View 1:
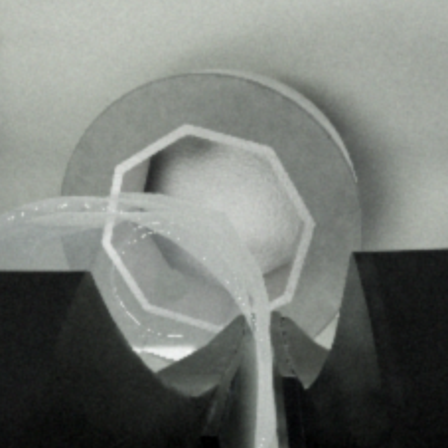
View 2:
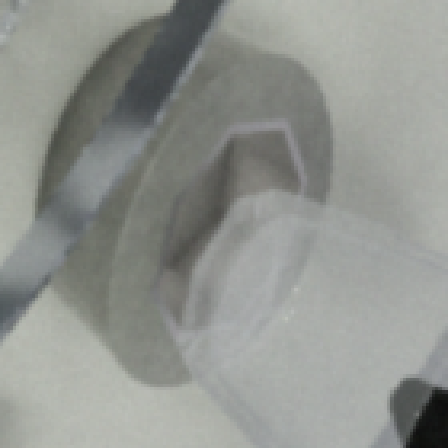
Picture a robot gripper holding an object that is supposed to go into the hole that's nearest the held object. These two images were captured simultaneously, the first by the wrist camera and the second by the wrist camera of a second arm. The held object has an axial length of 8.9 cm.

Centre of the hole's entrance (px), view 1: (203, 234)
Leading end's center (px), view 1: (172, 282)
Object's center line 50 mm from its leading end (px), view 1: (135, 328)
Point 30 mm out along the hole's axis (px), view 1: (185, 262)
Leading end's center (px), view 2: (236, 286)
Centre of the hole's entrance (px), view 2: (235, 235)
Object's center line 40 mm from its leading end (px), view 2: (326, 345)
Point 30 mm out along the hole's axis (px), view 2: (292, 281)
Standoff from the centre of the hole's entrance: 16.9 mm
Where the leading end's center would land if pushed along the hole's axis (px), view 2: (205, 259)
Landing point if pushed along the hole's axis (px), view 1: (183, 266)

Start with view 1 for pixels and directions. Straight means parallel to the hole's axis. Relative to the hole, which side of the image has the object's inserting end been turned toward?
Left

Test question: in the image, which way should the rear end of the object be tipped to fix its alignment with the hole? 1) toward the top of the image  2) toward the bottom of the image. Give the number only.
2

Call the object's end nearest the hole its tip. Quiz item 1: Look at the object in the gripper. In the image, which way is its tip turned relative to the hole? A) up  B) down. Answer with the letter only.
B

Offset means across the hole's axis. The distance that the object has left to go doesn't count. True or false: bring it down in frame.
False

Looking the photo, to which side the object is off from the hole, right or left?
Left

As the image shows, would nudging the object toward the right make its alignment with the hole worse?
No
